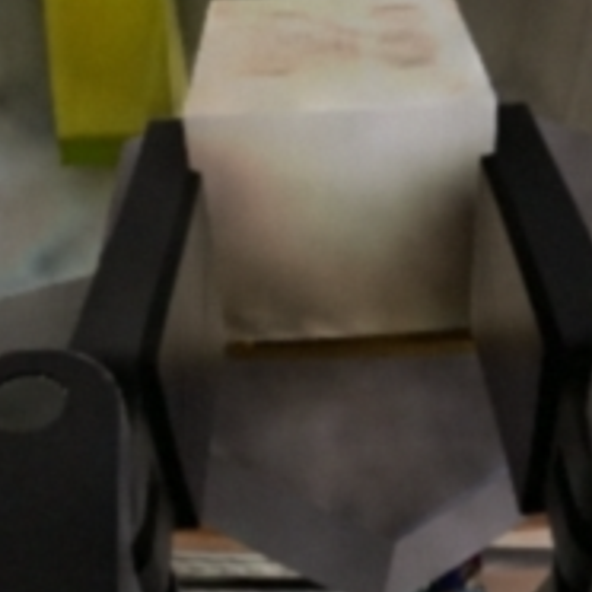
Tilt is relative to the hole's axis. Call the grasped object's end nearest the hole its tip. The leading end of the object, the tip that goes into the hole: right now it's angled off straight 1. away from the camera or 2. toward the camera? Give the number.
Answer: 2
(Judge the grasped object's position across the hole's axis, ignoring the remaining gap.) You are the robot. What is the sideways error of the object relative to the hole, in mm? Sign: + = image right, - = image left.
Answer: -3 mm
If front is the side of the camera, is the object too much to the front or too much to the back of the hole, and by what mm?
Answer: Too much to the front, 13 mm.
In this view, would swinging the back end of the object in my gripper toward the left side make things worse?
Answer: Yes
